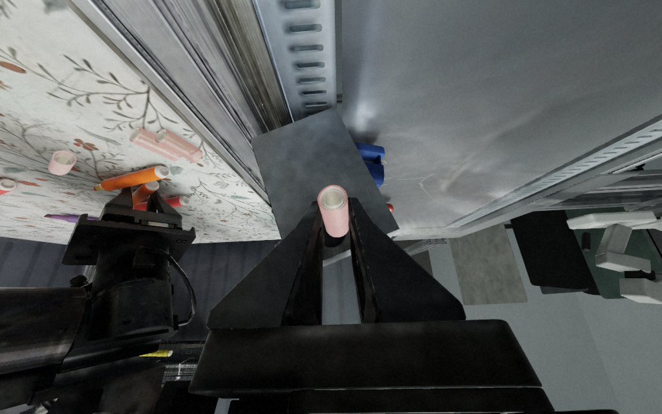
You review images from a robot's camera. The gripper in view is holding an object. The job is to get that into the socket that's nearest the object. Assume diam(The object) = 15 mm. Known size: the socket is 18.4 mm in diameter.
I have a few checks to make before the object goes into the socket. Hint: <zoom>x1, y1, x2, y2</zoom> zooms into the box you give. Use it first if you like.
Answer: <zoom>290, 190, 390, 290</zoom>
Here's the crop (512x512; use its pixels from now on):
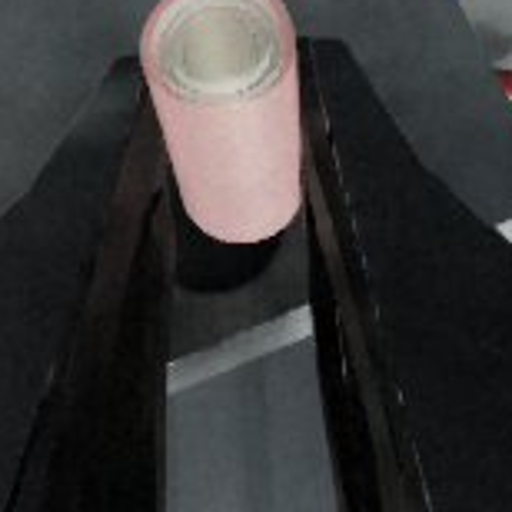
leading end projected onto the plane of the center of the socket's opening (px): (244, 196)
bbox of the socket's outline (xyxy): [139, 150, 283, 293]
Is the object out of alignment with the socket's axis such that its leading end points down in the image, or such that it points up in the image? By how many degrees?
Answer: 10° down
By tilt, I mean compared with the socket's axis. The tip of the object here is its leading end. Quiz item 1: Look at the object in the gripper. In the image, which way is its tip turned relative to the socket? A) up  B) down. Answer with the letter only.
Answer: B
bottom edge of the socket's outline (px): (210, 293)
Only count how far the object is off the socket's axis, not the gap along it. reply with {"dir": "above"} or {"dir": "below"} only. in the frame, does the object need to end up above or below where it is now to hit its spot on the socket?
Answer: {"dir": "below"}
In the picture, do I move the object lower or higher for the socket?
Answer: Move it lower in the picture.
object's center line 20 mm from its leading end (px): (229, 110)
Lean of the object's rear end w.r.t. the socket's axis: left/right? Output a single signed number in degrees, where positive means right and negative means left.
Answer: -1
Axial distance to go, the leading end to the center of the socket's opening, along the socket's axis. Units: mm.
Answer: Can't tell exactly when looking along the axis: roughly 1 to 16 mm. A look from the side would settle it.
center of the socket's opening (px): (210, 220)
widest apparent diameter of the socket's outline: 145 px
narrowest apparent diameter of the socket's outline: 142 px
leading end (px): (242, 185)
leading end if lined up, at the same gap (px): (207, 210)
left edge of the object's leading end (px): (181, 186)
